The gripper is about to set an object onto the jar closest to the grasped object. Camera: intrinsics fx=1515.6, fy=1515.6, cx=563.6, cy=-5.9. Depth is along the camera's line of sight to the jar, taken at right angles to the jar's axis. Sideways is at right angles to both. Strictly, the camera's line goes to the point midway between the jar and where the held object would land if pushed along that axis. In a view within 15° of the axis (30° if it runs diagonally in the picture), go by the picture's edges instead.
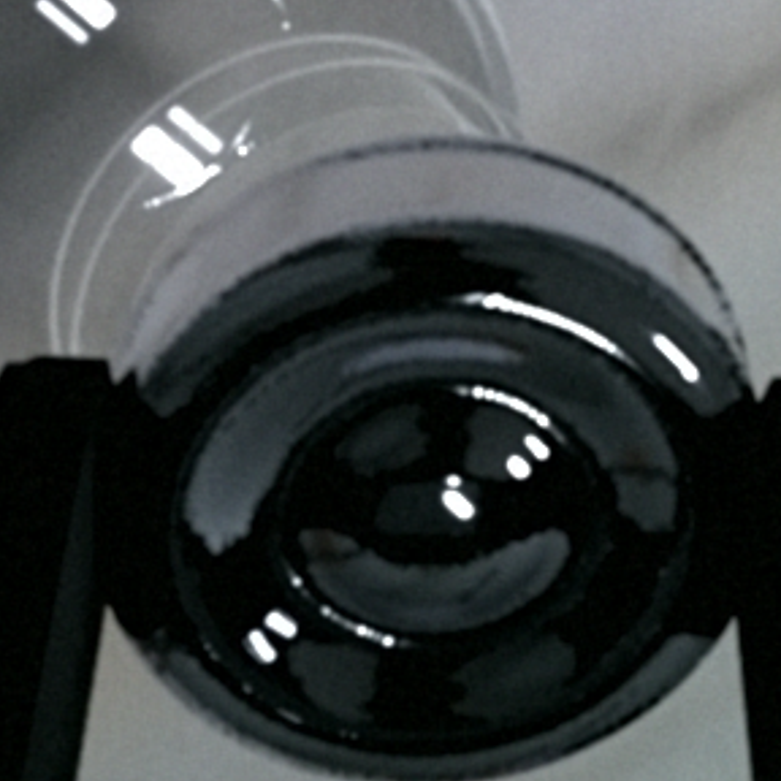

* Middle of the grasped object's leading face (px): (434,420)
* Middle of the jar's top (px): (359,332)
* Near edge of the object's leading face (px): (256,177)
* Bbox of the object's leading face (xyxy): [109, 131, 748, 673]
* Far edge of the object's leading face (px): (590,631)
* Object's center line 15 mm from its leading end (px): (438,541)
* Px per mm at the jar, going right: 11.3
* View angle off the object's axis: 35°
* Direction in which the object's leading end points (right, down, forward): [-0.10, -0.33, 0.94]
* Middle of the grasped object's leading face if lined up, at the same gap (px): (437,419)
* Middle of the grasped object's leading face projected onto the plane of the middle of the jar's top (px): (357,333)
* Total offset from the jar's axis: 0.2 mm
